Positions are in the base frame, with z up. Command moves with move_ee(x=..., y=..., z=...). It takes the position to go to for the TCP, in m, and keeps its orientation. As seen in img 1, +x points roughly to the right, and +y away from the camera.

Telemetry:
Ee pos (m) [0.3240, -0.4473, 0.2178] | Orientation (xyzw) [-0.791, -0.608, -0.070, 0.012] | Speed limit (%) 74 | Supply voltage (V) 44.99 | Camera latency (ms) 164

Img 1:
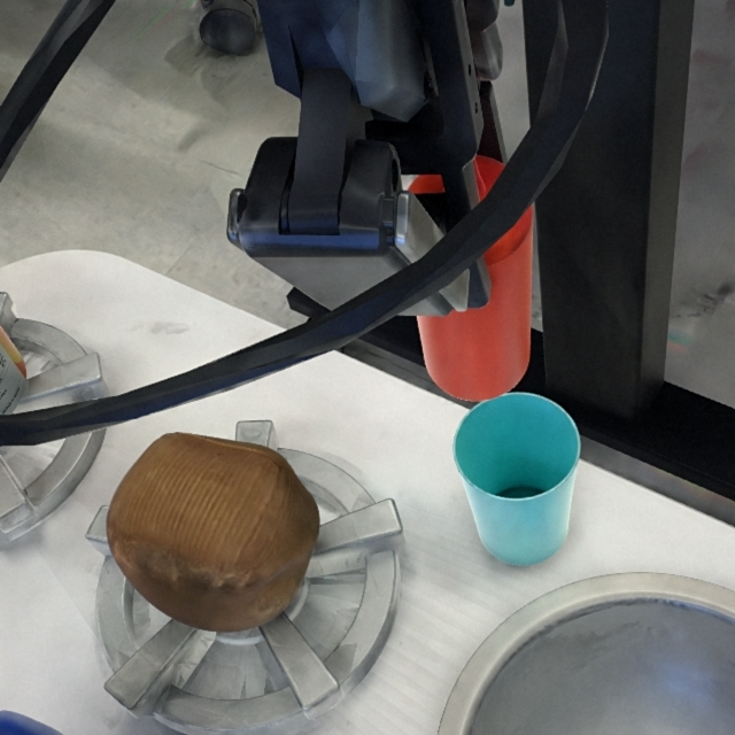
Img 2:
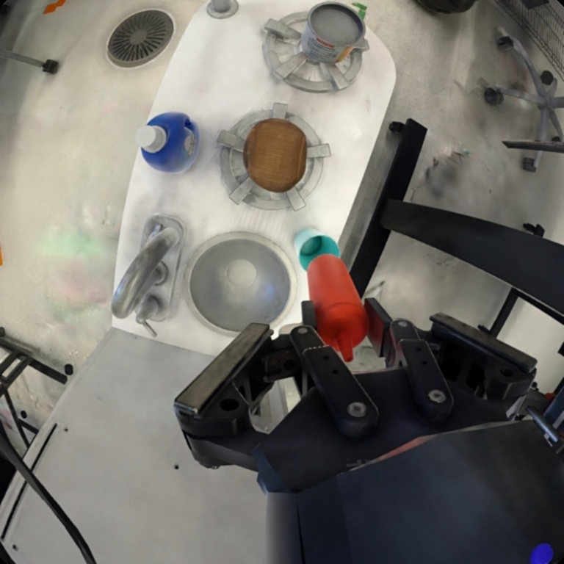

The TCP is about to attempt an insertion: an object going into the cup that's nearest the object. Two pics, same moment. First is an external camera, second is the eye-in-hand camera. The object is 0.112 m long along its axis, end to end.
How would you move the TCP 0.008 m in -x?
move_ee(x=0.3160, y=-0.4473, z=0.2178)

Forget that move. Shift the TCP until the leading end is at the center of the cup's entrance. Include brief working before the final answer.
Now at [0.3240, -0.4473, 0.2178]
Move by [0.0109, 0.0099, -0.0753]
x: 0.3240 + 0.0109 = 0.3349
y: -0.4473 + 0.0099 = -0.4374
z: 0.2178 - 0.0753 = 0.1425
=> move_ee(x=0.3349, y=-0.4374, z=0.1425)
